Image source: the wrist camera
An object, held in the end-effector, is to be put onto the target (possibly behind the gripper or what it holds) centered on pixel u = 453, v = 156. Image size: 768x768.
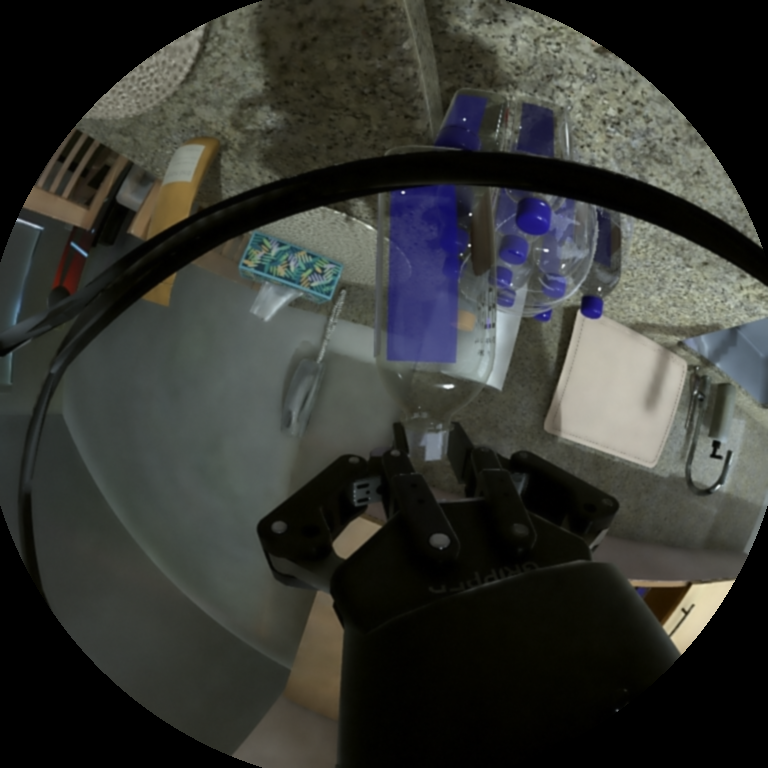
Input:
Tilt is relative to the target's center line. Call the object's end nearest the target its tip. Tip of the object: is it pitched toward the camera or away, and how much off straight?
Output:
Toward, 6°

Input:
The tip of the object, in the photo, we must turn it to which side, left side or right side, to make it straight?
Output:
right

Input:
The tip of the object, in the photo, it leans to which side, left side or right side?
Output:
left

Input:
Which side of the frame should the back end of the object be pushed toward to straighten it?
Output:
Left

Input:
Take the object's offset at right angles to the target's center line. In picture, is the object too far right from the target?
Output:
No

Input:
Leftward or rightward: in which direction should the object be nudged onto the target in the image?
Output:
Rightward

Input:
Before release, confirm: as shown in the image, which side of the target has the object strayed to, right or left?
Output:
Left
